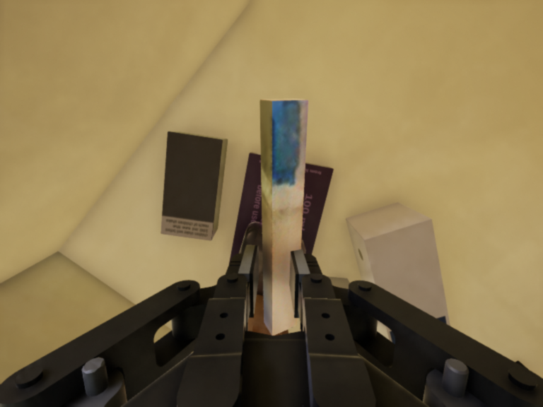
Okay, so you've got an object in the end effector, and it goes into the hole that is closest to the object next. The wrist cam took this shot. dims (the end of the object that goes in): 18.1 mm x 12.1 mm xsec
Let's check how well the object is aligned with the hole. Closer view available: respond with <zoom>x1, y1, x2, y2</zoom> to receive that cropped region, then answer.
<zoom>180, 240, 330, 390</zoom>
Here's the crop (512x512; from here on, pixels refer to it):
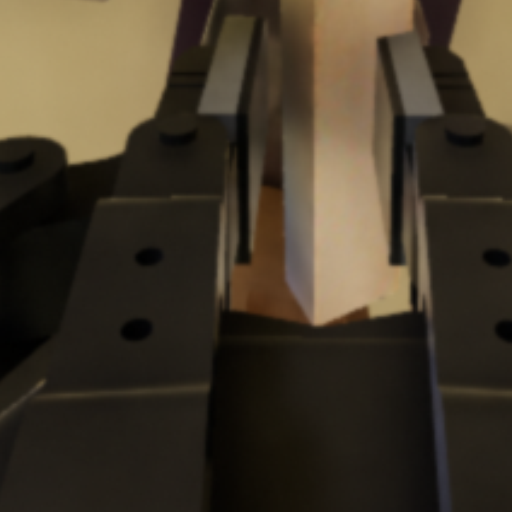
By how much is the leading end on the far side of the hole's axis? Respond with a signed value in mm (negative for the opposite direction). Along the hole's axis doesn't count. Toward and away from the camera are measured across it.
+7.9
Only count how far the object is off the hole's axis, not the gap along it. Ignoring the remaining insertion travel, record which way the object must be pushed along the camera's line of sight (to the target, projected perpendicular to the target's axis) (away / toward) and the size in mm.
Toward, 7.9 mm
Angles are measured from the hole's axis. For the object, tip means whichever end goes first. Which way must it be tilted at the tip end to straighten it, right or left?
left
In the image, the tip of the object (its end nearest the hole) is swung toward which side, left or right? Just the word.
right
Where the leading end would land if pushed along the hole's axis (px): (334, 308)
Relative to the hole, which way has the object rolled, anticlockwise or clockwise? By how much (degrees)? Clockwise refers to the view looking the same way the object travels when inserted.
Anticlockwise, 27.3°
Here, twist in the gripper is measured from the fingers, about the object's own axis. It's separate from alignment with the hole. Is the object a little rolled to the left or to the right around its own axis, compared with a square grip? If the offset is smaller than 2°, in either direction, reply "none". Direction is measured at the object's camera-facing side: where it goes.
Right
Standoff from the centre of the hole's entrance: 5.0 mm
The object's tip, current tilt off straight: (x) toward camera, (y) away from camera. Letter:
y
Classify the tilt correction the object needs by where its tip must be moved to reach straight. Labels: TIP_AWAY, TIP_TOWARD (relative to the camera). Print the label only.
TIP_TOWARD
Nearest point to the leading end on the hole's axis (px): (304, 302)
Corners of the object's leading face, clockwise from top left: (284, 281), (367, 246), (400, 291), (313, 330)
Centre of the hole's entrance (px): (297, 325)
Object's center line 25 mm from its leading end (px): (343, 181)
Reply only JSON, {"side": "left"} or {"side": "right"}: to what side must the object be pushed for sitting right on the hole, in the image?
{"side": "left"}
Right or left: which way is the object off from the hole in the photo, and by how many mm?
Right, 5.5 mm
